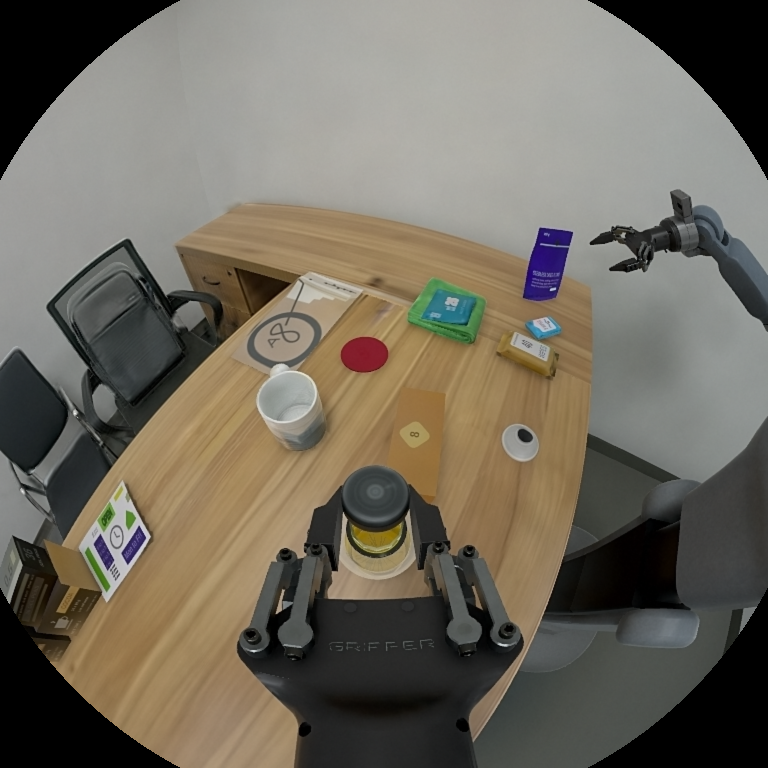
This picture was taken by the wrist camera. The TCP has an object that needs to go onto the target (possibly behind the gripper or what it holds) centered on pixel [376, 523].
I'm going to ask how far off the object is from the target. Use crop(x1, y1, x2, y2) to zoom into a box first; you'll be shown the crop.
crop(300, 460, 450, 610)
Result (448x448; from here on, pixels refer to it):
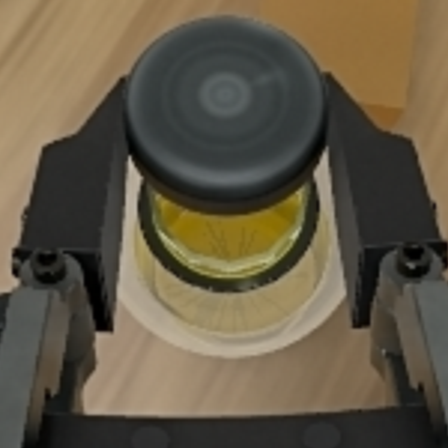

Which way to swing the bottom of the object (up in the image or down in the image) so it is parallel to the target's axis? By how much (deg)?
11° up

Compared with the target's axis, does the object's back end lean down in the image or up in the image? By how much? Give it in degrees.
11° up

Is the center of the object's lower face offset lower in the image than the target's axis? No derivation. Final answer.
No

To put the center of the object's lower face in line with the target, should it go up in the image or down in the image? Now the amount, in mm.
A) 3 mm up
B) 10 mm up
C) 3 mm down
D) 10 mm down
D

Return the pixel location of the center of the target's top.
(228, 189)

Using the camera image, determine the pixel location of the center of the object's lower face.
(226, 124)

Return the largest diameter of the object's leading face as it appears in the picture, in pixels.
203

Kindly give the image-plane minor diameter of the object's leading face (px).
177

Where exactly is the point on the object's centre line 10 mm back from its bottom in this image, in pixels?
(225, 102)

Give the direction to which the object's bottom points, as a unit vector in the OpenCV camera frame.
[-0.01, 0.75, 0.66]

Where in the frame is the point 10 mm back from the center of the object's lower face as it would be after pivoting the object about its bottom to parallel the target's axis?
(225, 112)

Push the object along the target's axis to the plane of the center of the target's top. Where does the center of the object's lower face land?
(227, 145)
